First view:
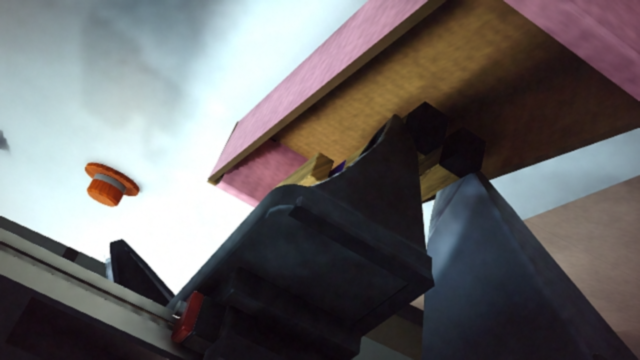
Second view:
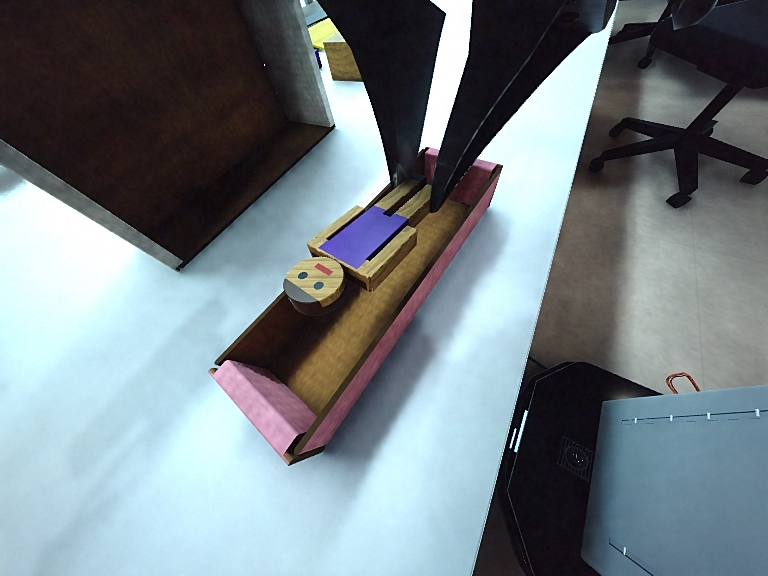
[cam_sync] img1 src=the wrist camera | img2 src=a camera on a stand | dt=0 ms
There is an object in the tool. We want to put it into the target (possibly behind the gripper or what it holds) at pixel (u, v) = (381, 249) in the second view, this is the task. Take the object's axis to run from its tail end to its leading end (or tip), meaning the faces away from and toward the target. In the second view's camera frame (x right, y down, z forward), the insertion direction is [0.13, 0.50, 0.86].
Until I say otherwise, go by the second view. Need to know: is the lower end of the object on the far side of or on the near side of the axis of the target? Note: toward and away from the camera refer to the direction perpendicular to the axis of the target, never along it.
near side
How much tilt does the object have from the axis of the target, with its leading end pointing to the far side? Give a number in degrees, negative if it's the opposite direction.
-6
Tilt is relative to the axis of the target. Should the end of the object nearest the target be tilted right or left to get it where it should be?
right
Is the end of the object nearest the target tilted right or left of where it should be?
left
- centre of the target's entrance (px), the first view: (366, 156)
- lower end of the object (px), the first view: (354, 188)
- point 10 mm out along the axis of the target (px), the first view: (355, 184)
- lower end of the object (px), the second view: (377, 240)
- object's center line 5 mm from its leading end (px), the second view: (376, 231)
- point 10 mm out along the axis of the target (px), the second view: (378, 236)
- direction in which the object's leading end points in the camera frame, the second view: [0.05, 0.61, 0.79]
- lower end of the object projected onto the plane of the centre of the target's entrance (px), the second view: (380, 253)
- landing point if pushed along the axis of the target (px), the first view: (365, 160)
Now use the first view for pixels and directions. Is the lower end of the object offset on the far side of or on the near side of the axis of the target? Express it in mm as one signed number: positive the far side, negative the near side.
2.4
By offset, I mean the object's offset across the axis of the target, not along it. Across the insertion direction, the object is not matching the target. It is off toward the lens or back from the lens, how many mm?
Back from the lens, 2.4 mm.
